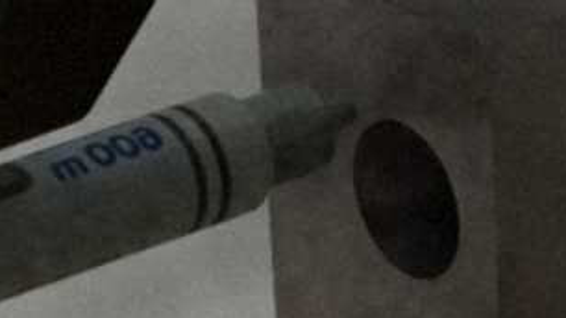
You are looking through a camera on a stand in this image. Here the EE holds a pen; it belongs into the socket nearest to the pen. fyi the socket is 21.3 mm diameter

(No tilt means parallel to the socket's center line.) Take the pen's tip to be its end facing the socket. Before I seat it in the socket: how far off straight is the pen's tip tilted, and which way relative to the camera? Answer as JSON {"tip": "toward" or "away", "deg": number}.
{"tip": "away", "deg": 2}

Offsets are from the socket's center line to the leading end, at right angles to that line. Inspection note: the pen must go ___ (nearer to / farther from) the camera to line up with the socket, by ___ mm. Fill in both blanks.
Nearer to, 2 mm

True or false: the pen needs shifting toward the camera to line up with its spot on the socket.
True

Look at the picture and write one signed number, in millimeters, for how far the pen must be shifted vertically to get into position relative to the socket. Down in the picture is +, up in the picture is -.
+13 mm
